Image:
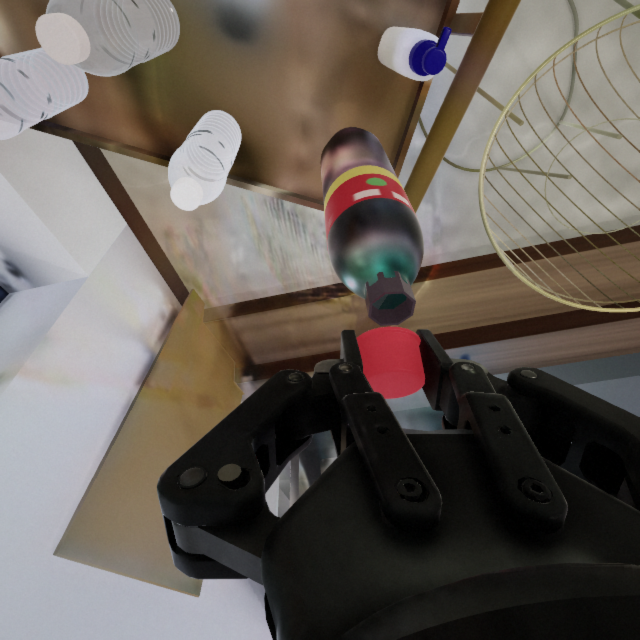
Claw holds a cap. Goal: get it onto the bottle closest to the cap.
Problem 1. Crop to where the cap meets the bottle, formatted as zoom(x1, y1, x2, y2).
zoom(300, 270, 440, 410)
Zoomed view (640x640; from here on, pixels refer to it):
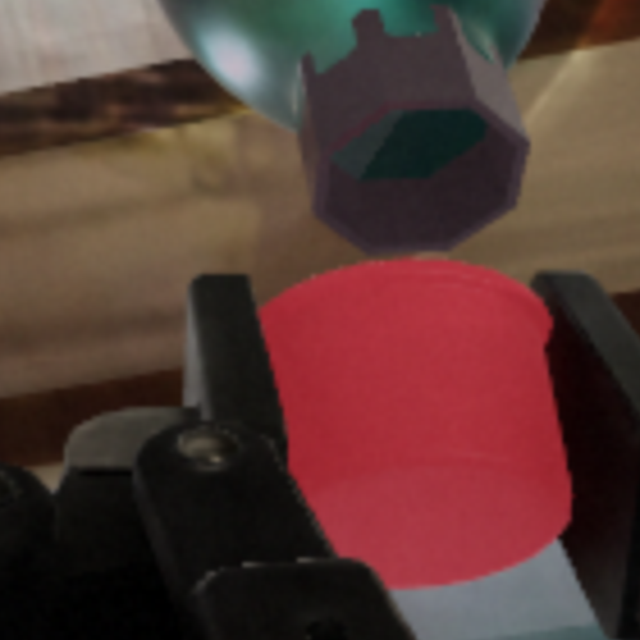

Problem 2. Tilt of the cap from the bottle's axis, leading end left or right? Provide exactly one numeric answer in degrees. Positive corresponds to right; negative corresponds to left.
5

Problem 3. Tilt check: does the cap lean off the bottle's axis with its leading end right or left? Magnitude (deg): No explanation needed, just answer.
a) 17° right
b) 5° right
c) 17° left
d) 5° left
b

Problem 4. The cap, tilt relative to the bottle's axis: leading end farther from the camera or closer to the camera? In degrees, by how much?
closer, 8°

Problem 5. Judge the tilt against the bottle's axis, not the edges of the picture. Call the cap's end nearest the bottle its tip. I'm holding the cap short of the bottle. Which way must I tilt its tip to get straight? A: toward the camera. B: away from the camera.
B
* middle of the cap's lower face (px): [392, 347]
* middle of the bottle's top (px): [418, 180]
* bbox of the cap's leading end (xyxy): [234, 255, 553, 425]
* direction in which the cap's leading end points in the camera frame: [0.01, -0.80, 0.60]
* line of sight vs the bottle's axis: 44°
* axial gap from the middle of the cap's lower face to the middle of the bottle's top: 25.6 mm
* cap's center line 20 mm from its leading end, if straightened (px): [430, 503]
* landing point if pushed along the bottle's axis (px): [352, 183]
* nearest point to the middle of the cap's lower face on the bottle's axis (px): [465, 344]
